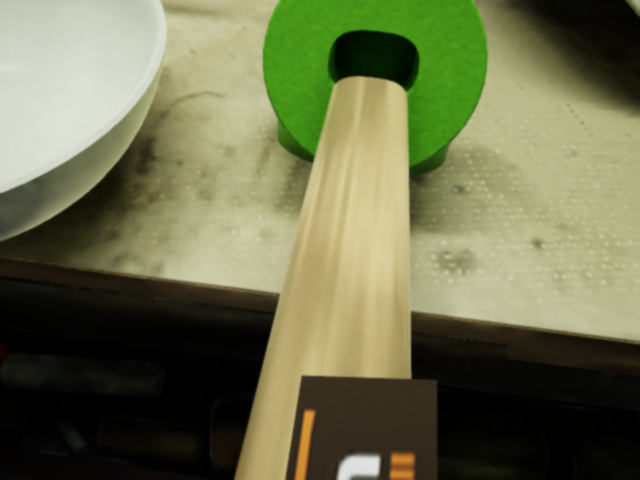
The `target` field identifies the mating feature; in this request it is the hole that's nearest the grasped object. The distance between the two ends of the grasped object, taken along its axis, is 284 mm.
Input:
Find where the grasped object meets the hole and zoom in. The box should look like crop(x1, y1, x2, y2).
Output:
crop(180, 0, 480, 300)
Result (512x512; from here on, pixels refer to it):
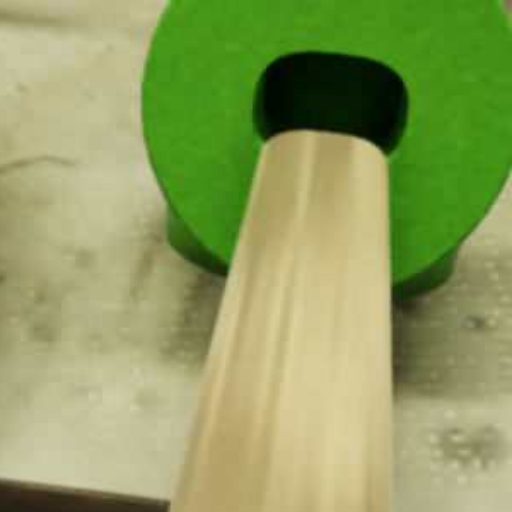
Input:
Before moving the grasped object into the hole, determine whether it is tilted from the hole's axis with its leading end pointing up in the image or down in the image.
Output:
up
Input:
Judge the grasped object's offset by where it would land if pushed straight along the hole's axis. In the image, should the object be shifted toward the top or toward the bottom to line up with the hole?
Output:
Toward the top
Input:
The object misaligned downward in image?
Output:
Yes
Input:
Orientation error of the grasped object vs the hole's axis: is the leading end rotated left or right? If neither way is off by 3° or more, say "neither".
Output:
neither
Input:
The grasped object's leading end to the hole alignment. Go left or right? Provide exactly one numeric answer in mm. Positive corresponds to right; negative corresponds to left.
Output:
0.9
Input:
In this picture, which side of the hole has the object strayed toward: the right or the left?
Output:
It has strayed toward the left.
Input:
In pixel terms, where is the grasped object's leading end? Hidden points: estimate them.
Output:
(321, 176)
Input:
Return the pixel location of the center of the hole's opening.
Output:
(329, 114)
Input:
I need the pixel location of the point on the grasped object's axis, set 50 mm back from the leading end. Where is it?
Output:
(304, 318)
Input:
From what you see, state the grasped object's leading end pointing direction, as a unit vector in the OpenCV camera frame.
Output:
[0.11, -0.54, 0.83]
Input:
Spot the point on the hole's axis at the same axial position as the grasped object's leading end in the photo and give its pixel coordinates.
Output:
(329, 118)
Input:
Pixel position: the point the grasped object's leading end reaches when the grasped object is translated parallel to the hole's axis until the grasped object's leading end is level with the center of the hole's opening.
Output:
(322, 171)
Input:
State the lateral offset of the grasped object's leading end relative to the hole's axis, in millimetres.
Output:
9.6 mm
